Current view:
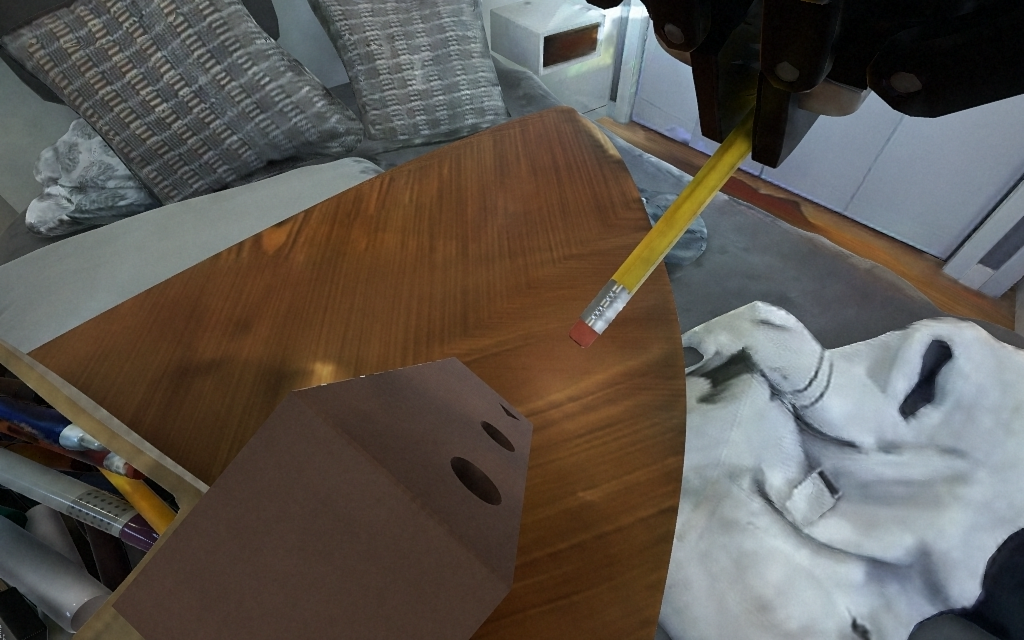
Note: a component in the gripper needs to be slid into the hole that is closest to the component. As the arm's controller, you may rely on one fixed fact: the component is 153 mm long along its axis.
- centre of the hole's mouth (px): x=497, y=435
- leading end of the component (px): x=575, y=342
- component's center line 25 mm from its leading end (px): x=636, y=269
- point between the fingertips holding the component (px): x=764, y=123
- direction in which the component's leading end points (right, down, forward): [-0.63, 0.77, 0.02]
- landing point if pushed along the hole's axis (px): x=493, y=439
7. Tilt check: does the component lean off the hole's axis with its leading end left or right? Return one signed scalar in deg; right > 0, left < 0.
1
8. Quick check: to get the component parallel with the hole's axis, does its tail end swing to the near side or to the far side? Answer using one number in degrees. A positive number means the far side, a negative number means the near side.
0
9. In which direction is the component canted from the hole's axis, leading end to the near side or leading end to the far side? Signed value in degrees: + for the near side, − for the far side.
0
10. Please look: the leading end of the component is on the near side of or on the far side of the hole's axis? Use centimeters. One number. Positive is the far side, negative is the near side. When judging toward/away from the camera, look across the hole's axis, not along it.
-0.63
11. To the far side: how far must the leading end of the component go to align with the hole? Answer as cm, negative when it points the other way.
0.63
